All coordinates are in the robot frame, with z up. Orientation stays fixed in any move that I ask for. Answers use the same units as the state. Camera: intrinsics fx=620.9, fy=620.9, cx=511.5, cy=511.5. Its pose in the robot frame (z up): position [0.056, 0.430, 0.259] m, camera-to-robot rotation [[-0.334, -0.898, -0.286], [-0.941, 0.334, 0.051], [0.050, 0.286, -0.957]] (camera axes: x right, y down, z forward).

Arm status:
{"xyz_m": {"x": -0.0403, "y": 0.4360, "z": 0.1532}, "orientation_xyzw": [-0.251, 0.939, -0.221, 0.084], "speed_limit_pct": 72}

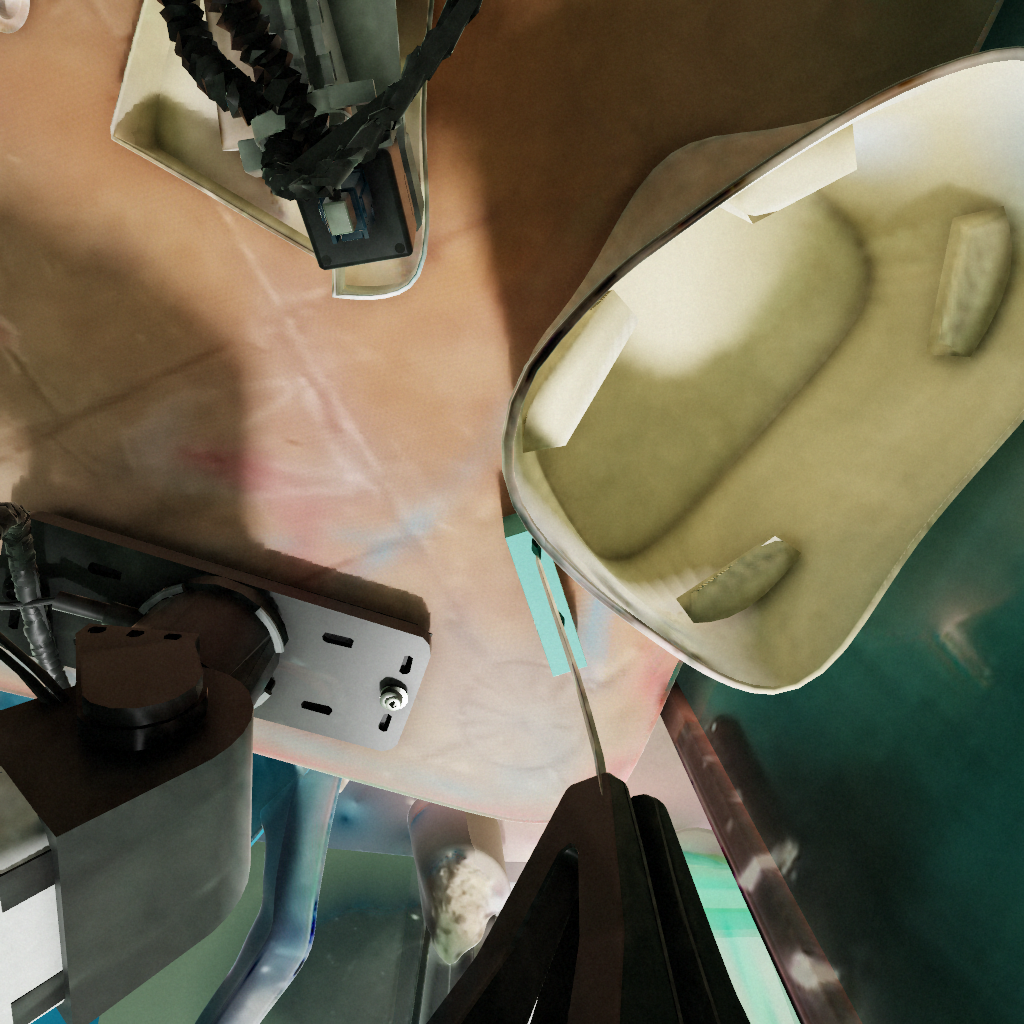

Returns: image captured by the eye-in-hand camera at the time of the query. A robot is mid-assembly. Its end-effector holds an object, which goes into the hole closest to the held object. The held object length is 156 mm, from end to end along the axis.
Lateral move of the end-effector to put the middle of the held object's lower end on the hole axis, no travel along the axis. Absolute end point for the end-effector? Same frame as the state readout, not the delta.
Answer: {"x": -0.0453, "y": 0.4359, "z": 0.1532}
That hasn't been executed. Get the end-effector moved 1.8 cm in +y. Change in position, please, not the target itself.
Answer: {"x": 0.0000, "y": 0.0180, "z": 0.0000}
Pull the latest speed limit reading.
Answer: 72%
